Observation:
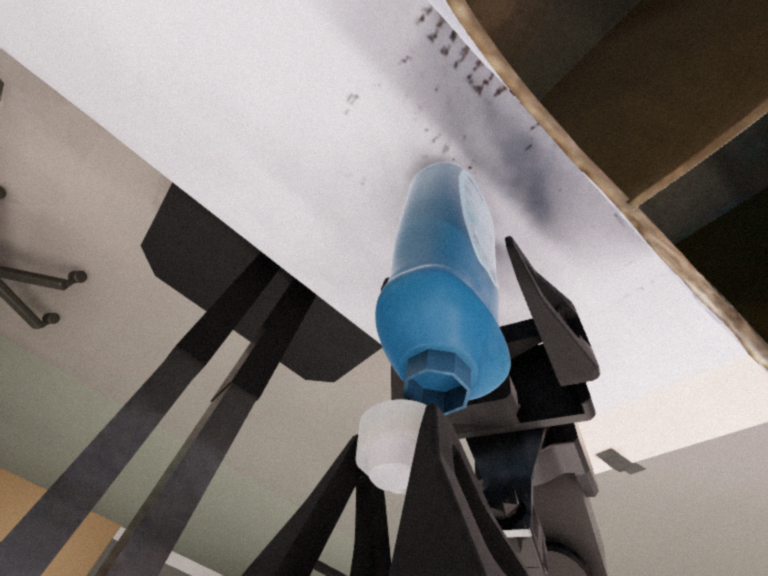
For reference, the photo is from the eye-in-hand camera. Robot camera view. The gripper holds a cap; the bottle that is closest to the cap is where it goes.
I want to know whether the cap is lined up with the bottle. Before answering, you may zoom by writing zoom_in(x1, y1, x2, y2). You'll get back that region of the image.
zoom_in(320, 310, 560, 550)
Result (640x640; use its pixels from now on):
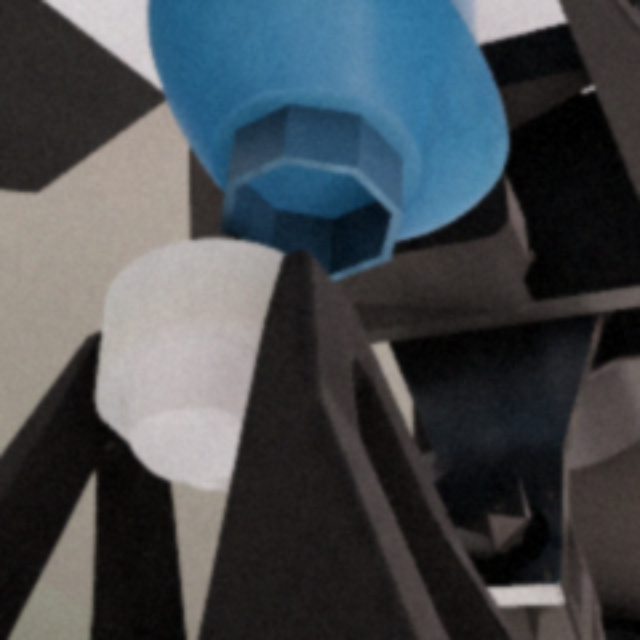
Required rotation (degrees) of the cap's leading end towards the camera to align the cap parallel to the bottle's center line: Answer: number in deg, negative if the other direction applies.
1
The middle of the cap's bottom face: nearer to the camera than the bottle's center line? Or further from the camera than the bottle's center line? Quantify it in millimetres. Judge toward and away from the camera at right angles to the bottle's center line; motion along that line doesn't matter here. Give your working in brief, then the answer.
Leading end at (214, 310), bottle at (308, 222)
Gap along the axis ≈ 8.6 mm
Pushed straight on, it lands at (222, 261)
Its miss has a component of 52.8 px further from the camera
Scale that way ≈ 4.43 px/mm
Offset = 52.8 / 4.43 = 11.9 mm
Final answer: Further, 11.9 mm
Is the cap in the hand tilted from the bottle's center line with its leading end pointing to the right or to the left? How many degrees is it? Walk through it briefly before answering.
Leading end at (214, 310)
20 mm back along its center line: (218, 447)
If it were straight, that would be at (193, 445)
The difference has a component of 25.7 px to the right
At about 7.88 px/mm, that's 25.7 / 7.88 = 3.3 mm
Its tail end leans asin(3.3 / 20) = 9° that way, so its leading end points to the left
Final answer: Left, 9°
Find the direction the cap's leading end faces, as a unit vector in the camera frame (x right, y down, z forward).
[0.01, -0.56, 0.83]
